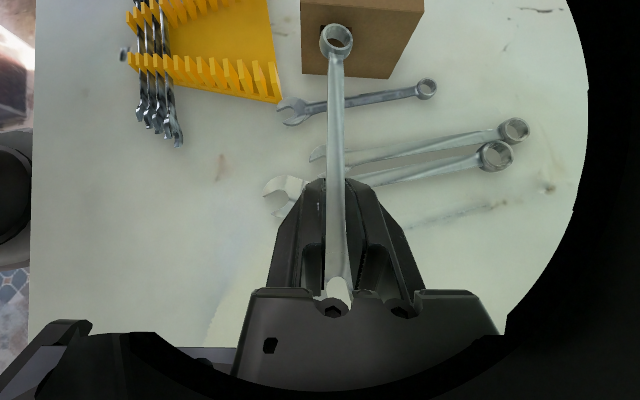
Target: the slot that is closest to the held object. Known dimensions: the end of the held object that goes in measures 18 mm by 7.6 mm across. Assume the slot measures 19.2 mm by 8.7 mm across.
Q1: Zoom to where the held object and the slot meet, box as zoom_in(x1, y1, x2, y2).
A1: zoom_in(260, 0, 430, 170)
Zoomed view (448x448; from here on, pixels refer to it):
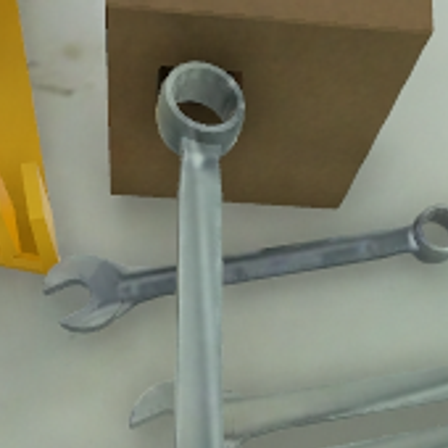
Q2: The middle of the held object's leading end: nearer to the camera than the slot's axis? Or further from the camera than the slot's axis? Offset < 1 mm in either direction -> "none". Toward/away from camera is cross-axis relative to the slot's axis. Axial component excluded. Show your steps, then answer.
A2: Leading end at (200, 77), slot at (199, 87)
Gap along the axis ≈ 3.9 mm
Pushed straight in, it lands at (200, 61)
Its miss has a component of 26.2 px nearer to the camera
Scale that way ≈ 4.25 px/mm
Offset = 26.2 / 4.25 = 6.2 mm
So: Nearer
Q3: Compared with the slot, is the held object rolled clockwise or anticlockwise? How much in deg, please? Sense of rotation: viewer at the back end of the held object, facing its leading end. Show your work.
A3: Across its leading end, its midline runs from (177, 72) to (223, 81)
Matched to the slot, that would run from (177, 75) to (223, 79)
So it's rolled about 8° clockwise
So: Clockwise, 8°
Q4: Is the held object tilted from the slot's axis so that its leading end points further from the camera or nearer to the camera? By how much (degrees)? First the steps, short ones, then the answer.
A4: If it were straight, the held object would be seen about 43° from end-on
It's seen about 41° from end-on
Its back end leans 43 - 41 = 2° nearer to the camera, so its leading end points further from the camera
So: Further, 2°
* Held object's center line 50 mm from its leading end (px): (198, 290)
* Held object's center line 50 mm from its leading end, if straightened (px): (197, 296)
